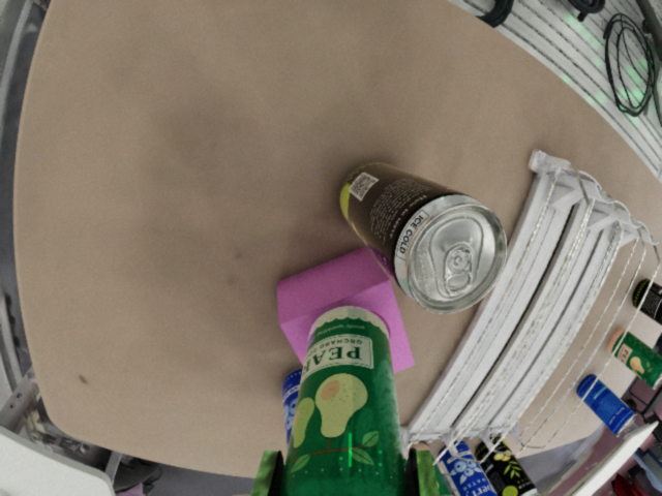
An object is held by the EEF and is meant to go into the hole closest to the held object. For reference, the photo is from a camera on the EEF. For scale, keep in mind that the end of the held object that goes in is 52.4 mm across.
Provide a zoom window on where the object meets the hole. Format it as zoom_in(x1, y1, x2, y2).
zoom_in(200, 116, 580, 496)
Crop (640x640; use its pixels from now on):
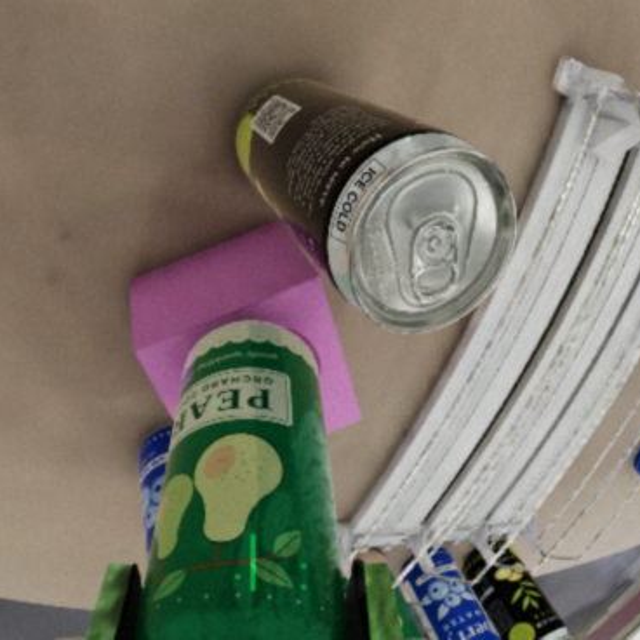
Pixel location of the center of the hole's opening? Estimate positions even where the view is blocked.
(260, 380)
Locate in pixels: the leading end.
(251, 367)
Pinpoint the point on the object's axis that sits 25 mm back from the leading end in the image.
(250, 409)
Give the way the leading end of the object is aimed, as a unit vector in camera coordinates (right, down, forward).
[0.06, -0.40, 0.92]
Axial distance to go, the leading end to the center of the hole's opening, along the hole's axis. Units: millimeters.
12 mm
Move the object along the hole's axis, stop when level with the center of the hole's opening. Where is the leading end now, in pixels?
(244, 351)
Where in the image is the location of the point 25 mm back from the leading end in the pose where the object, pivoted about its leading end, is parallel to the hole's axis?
(266, 406)
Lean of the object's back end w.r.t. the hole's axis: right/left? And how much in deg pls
14° left
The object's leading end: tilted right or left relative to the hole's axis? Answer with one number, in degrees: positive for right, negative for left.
14
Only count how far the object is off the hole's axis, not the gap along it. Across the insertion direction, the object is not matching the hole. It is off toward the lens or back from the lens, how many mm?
Toward the lens, 18 mm.
